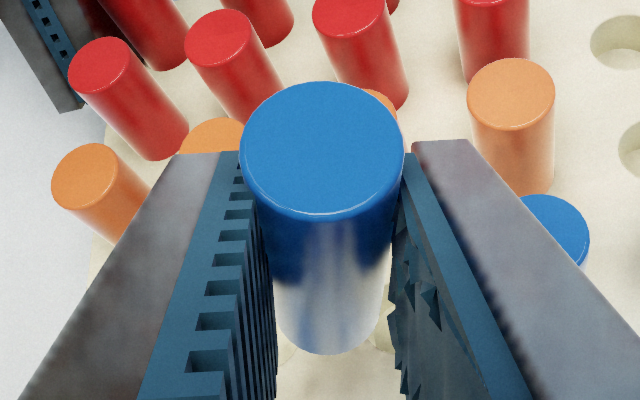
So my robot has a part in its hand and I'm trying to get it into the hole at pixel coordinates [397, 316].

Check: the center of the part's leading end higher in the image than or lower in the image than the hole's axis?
lower
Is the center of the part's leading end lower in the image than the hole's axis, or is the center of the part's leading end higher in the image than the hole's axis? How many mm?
10.8 mm lower
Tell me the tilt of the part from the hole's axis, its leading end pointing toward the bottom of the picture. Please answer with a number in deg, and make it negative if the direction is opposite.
1.0
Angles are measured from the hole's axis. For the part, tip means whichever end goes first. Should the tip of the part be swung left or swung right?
It should be swung right.
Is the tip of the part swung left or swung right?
It's swung left.
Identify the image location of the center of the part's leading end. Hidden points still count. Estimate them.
(327, 304)
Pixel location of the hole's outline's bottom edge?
(399, 353)
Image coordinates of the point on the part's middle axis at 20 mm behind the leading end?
(324, 242)
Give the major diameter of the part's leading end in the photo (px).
107
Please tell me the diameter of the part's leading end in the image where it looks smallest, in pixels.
101
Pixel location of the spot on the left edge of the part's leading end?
(274, 304)
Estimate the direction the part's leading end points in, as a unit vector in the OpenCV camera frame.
[0.02, 0.47, 0.88]
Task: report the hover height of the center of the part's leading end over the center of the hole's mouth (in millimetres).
41.3
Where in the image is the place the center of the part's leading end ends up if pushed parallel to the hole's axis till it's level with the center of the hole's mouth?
(385, 374)
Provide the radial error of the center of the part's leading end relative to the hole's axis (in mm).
11.1
